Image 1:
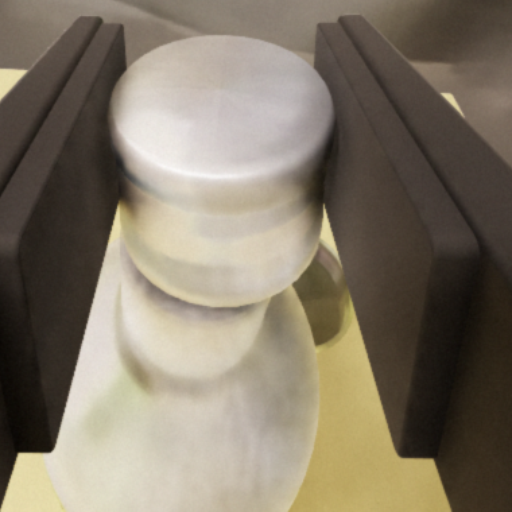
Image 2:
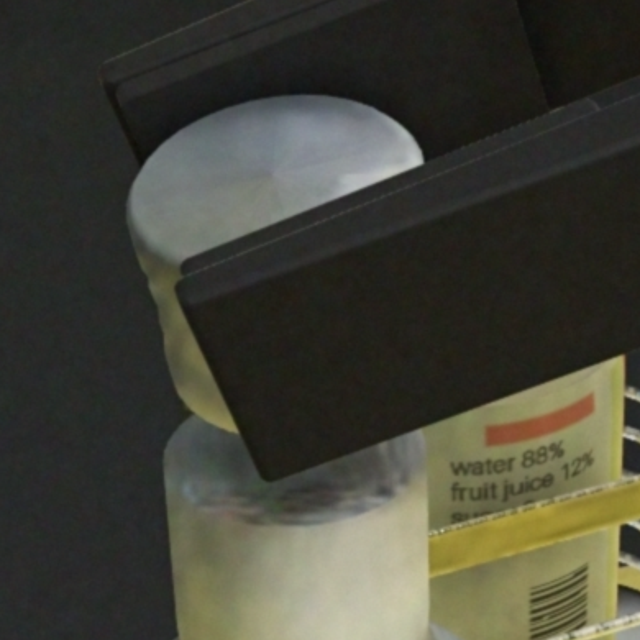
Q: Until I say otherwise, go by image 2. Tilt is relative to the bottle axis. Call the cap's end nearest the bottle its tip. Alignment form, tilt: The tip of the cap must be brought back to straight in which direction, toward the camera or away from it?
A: The tip must be brought back 8° toward the camera.
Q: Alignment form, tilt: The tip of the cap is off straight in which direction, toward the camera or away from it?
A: The tip is off straight by 8° away from the camera.
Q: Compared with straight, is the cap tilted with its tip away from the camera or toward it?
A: It's tilted with its tip away from the camera.
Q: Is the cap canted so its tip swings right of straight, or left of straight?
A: Right
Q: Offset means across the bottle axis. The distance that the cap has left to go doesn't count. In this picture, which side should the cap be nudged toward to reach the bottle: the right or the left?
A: It should be nudged toward the left.
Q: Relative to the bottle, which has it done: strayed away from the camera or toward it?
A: away
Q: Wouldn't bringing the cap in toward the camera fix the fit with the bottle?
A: Yes
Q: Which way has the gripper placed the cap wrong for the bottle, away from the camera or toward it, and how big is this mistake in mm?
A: Away from the camera, 2.3 mm.
